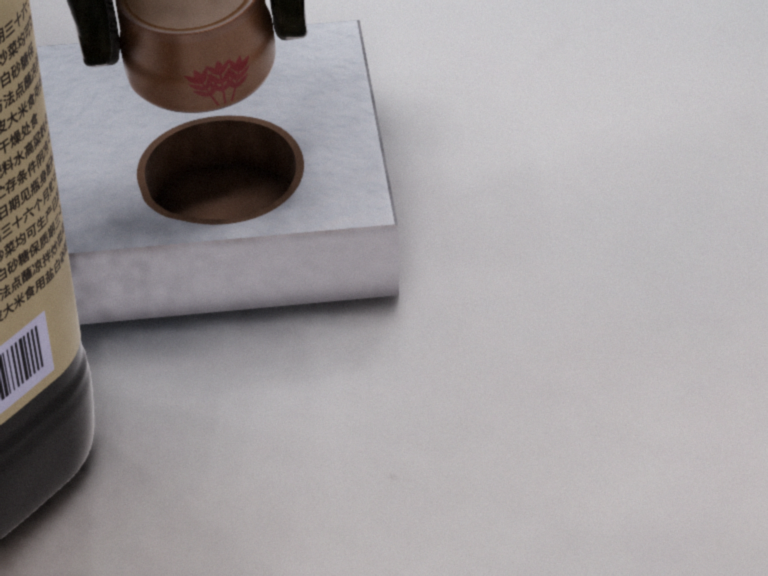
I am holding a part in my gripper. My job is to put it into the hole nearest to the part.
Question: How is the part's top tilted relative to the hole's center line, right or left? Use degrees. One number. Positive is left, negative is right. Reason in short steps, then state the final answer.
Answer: Bottom at (200, 62)
10 mm back along its center line: (194, 28)
If it were straight, that would be at (197, 26)
The difference has a component of 2.8 px left
At about 4.61 px/mm, that's 2.8 / 4.61 = 0.6 mm
Its top leans asin(0.6 / 10) = 3° that way, so its bottom points right
Answer: 3
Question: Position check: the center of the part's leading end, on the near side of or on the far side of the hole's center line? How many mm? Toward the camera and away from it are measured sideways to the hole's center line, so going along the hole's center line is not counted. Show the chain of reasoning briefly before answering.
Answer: Bottom at (200, 62), hole at (219, 168)
Gap along the axis ≈ 26.7 mm
Pushed straight in, it lands at (209, 155)
Its miss has a component of 14.0 px to the far side
Scale that way ≈ 2.82 px/mm
Offset = 14.0 / 2.82 = 5.0 mm
Answer: 5.0 mm to the far side
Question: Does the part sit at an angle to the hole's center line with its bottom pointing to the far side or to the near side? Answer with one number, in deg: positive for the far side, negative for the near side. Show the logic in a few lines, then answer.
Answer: If it were straight, the part would be seen about 53° from end-on
It's seen about 48° from end-on
Its top leans 53 - 48 = 5° to the near side, so its bottom points to the far side
Answer: 5
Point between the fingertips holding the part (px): (197, 47)
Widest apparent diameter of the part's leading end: 151 px
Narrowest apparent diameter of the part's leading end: 101 px
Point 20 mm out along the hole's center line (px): (213, 99)
